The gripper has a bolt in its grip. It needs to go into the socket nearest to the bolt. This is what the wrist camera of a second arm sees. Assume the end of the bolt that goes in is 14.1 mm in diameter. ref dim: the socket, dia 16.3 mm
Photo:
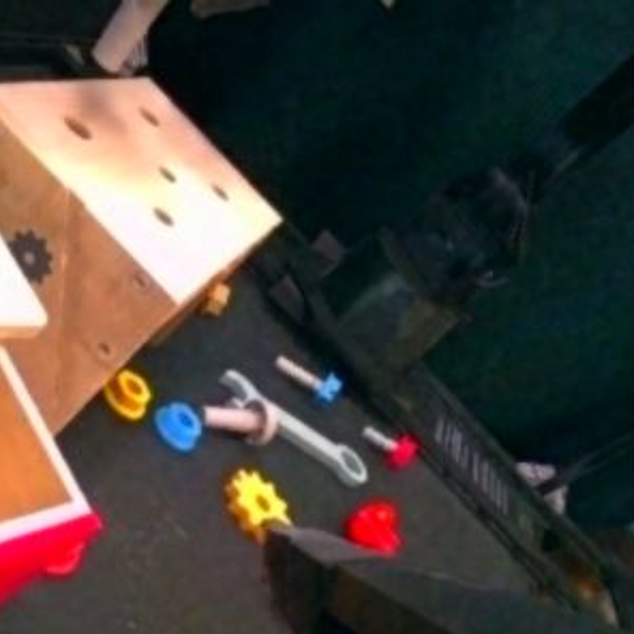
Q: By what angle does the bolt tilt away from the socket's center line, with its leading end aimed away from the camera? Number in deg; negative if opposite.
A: 1

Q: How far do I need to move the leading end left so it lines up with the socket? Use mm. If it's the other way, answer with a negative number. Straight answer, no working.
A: -6.3

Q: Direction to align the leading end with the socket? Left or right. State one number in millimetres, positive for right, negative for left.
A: 6.3

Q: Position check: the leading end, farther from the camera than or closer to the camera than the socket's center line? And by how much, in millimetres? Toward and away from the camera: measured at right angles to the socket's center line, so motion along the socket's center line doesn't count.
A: Unclear from this view: probably between 1.0 mm farther and 13.0 mm farther. A closer look or another angle would help.

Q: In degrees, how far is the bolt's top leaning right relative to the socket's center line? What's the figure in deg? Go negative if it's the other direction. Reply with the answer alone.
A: 0

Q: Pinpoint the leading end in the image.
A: [103, 62]

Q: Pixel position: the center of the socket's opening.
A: [77, 127]

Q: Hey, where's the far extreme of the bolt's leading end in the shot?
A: [106, 58]

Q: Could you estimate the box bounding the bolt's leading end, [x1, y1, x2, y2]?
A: [91, 51, 115, 73]

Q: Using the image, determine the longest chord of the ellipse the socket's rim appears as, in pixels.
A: 36

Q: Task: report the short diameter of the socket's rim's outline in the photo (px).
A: 12

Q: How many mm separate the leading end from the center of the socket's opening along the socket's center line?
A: 28.3 mm

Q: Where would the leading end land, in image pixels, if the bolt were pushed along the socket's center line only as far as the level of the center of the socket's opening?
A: [69, 114]
